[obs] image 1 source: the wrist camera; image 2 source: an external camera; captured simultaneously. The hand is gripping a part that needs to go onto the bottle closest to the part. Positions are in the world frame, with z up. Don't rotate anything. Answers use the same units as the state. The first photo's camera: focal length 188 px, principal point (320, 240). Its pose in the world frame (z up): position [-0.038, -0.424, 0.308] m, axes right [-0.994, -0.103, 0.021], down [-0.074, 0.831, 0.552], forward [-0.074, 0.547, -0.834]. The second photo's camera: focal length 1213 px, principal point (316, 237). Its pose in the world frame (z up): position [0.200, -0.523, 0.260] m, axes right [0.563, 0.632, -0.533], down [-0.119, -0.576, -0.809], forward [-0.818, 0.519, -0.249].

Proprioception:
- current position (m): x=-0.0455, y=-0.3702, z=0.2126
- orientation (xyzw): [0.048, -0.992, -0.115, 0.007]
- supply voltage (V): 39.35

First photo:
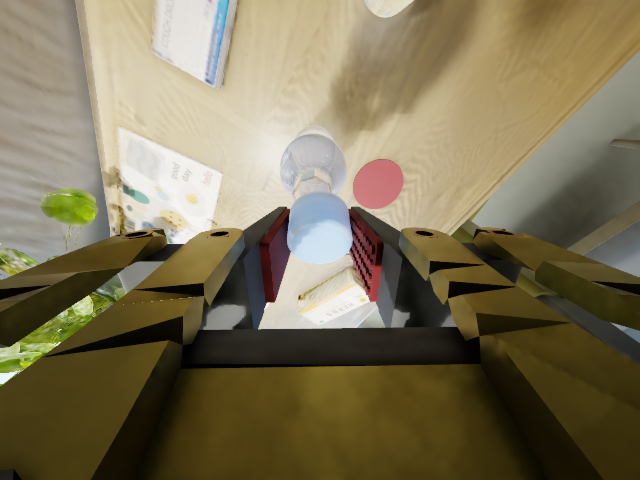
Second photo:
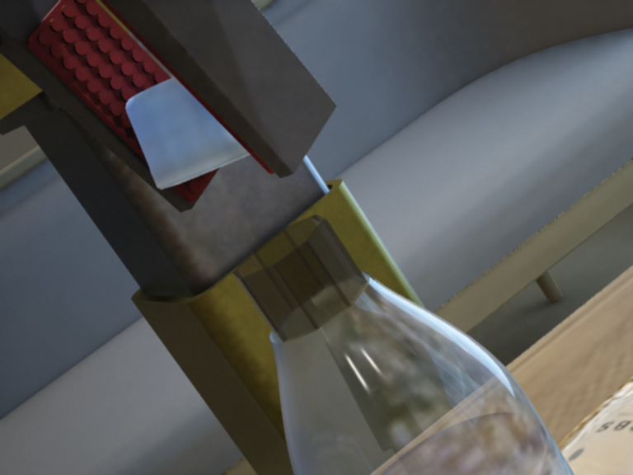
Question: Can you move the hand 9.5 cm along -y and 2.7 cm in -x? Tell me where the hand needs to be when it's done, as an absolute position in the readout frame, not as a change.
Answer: x=-0.0725, y=-0.4652, z=0.2126

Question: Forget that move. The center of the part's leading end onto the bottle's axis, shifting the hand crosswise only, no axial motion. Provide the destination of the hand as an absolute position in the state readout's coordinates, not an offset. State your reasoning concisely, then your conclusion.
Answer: Now at x=-0.0455, y=-0.3702, z=0.2126
Move by x=0.0039, y=-0.0016, z=0.0000
x: -0.0455 + 0.0039 = -0.0416
y: -0.3702 - 0.0016 = -0.3718
z: 0.2126 + 0.0000 = 0.2126
Answer: x=-0.0416, y=-0.3718, z=0.2126
